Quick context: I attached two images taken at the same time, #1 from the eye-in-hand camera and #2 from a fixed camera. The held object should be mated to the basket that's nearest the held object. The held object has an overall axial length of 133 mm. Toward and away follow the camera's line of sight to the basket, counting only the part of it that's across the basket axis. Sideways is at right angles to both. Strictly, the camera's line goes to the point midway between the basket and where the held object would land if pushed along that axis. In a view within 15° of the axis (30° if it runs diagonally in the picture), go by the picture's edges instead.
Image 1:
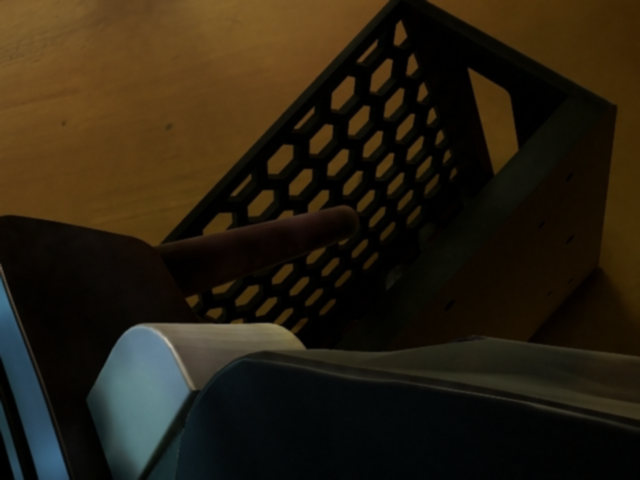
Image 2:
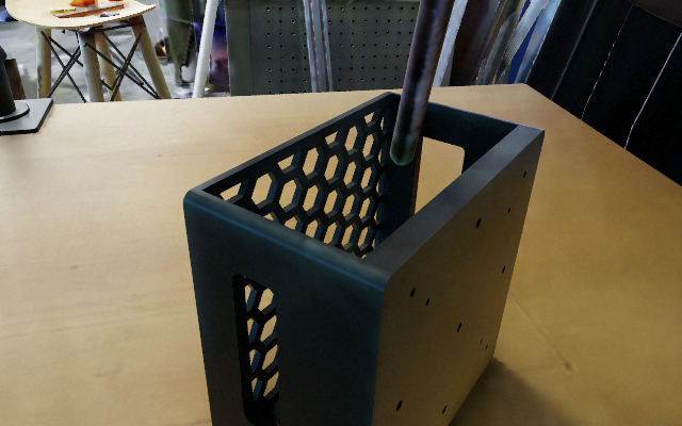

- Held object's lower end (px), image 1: [346, 221]
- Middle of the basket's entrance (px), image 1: [332, 198]
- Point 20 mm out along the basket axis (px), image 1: [306, 167]
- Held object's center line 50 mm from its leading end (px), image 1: [263, 246]
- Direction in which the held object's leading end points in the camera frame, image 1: [0.38, -0.13, 0.92]
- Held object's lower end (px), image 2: [400, 157]
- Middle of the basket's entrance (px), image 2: [381, 153]
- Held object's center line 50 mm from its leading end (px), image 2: [425, 54]
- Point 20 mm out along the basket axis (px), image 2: [384, 103]
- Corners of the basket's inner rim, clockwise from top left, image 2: [200, 190], [391, 93], [519, 125], [362, 259]
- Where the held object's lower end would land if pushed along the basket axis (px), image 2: [400, 163]
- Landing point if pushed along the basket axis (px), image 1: [349, 224]

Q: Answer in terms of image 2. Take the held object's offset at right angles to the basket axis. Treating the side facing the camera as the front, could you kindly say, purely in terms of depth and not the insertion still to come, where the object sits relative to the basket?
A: In front of it

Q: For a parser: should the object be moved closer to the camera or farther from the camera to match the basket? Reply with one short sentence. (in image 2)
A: It should be moved farther from the camera.

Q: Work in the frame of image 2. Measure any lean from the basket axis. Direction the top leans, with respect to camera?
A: Toward the camera.

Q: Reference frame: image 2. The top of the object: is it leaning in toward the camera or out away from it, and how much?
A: In toward the camera, 27 degrees

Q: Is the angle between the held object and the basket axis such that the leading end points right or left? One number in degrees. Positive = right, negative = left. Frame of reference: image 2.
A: -5

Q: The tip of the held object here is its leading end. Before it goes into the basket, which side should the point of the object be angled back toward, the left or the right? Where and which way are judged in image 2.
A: It should be angled back toward the right.
